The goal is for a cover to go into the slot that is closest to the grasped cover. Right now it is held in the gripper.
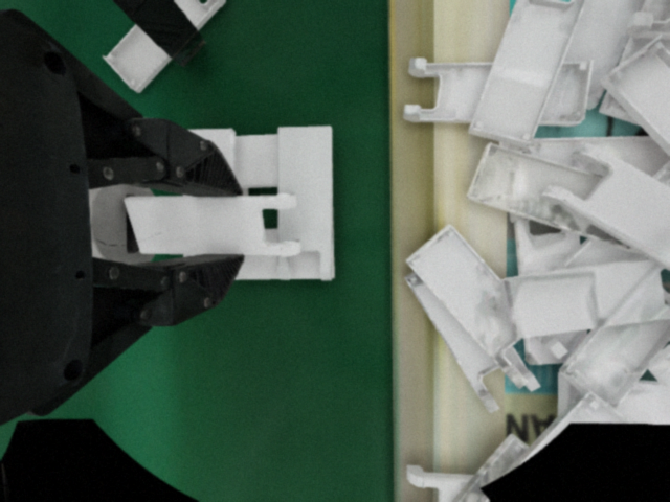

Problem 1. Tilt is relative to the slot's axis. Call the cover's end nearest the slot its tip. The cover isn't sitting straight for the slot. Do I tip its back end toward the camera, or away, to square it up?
Away

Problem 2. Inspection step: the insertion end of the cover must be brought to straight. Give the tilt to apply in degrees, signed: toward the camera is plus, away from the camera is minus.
2°

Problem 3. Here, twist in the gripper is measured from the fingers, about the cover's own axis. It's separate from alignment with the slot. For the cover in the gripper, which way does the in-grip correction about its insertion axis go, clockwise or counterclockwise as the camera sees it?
clockwise

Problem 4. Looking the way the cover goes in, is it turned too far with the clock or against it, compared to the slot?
Against it
